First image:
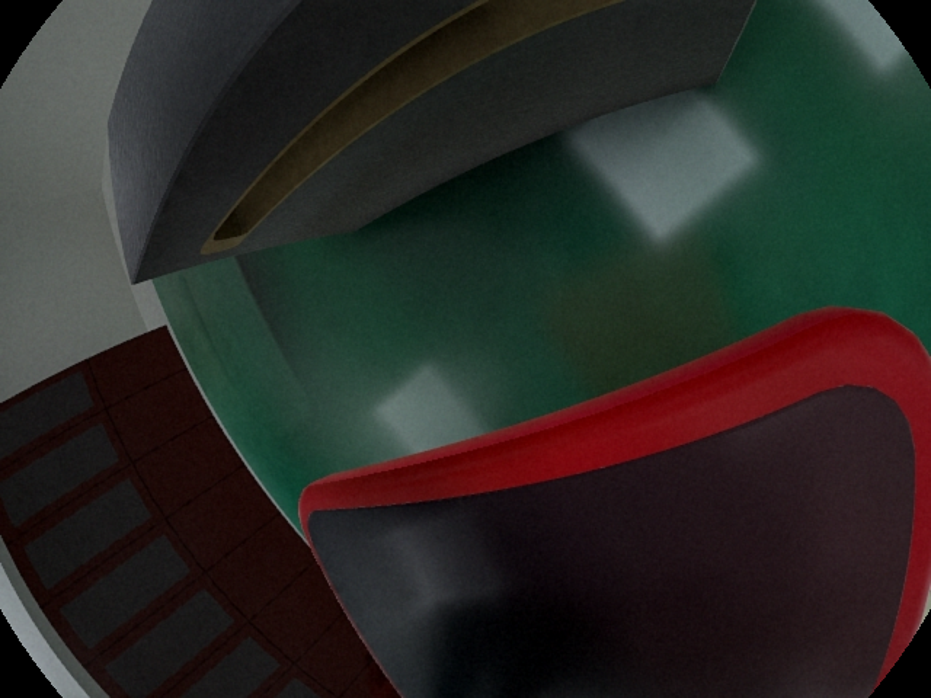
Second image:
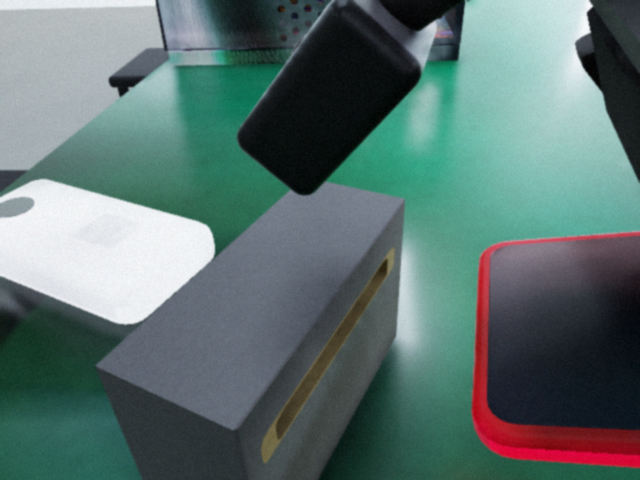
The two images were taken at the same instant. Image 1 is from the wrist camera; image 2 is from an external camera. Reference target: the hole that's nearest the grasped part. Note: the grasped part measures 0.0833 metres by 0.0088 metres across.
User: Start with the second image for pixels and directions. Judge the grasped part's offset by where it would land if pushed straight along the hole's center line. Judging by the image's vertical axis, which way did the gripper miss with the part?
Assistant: Up

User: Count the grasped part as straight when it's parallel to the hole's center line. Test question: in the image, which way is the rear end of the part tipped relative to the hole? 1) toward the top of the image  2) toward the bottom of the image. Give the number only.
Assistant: 1

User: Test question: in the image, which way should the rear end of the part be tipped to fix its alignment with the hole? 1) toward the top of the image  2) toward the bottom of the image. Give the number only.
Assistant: 2
